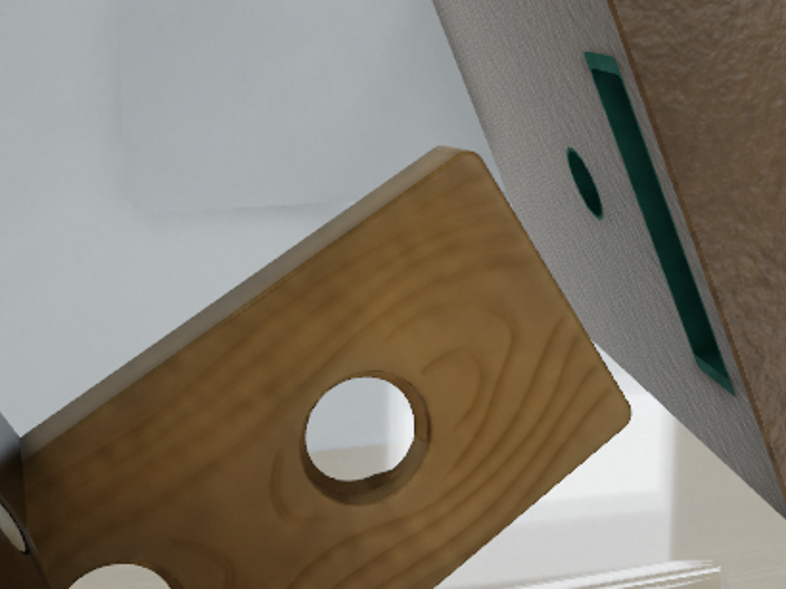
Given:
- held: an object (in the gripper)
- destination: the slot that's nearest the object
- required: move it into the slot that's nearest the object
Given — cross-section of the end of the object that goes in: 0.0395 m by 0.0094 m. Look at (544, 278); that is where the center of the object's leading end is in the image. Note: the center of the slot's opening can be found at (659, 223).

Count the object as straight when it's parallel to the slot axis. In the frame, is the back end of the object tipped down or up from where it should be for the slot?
down

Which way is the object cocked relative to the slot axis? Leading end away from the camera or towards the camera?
away

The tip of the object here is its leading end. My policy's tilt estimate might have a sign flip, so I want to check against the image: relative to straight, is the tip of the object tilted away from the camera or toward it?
The tip is tilted away from the camera.

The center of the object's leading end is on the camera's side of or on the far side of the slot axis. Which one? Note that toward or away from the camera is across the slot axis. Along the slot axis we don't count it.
camera's side
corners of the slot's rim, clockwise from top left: (590, 67), (619, 74), (729, 380), (694, 354)
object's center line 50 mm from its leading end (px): (177, 561)
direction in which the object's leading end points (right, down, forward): [0.77, -0.55, 0.30]
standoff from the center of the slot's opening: 16.6 mm
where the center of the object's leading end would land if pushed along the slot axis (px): (666, 221)
